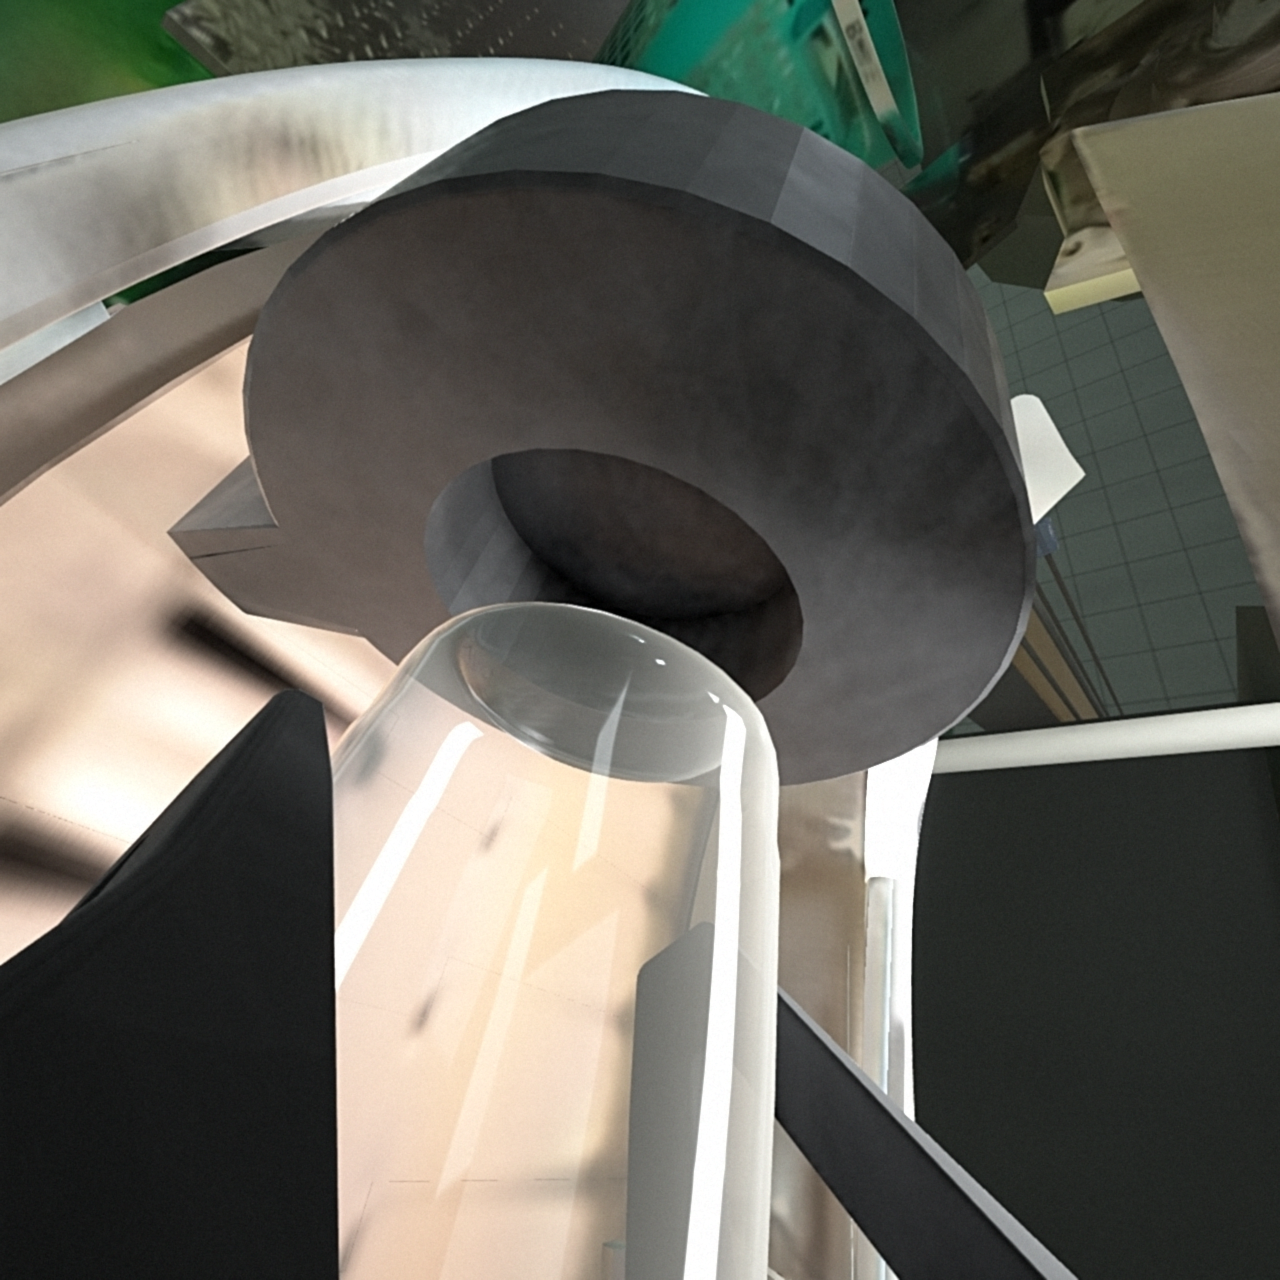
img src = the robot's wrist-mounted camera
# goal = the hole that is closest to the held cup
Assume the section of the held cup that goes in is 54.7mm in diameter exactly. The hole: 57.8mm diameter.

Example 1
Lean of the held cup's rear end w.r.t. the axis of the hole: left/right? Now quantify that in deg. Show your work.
Leading end at (599, 704)
50 mm back along its center line: (442, 1164)
If it were straight, that would be at (434, 1166)
The difference has a component of 7.0 px right
At about 11.0 px/mm, that's 7.0 / 11.0 = 0.6 mm
Its rear end leans asin(0.6 / 50) = 1° that way, so its leading end points left
So: right, 1 degree
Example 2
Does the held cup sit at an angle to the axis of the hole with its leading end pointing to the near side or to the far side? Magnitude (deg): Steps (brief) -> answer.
Leading end at (599, 704)
50 mm back along its center line: (442, 1164)
If it were straight, that would be at (434, 1166)
The difference has a component of 3.3 px to the far side
At about 1.59 px/mm, that's 3.3 / 1.59 = 2.1 mm
Its rear end leans asin(2.1 / 50) = 2° that way, so its leading end points to the near side
So: near side, 2 degrees
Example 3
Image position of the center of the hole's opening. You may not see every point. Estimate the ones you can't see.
(606, 614)
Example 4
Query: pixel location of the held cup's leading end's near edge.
(637, 613)
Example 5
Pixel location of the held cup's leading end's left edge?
(438, 648)
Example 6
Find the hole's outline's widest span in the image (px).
395 px
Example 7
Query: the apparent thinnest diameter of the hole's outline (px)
248 px
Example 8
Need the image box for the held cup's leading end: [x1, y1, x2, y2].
[439, 593, 768, 781]
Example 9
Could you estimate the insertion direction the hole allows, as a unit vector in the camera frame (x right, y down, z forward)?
[0.26, -0.76, 0.59]
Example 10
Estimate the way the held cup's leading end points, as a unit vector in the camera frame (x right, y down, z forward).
[0.25, -0.79, 0.56]
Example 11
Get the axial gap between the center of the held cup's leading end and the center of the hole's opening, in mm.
14.9 mm
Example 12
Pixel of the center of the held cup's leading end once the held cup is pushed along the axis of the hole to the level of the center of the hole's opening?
(628, 623)
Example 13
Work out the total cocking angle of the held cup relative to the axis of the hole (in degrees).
2 degrees
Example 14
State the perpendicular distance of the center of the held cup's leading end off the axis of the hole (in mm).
3.5 mm
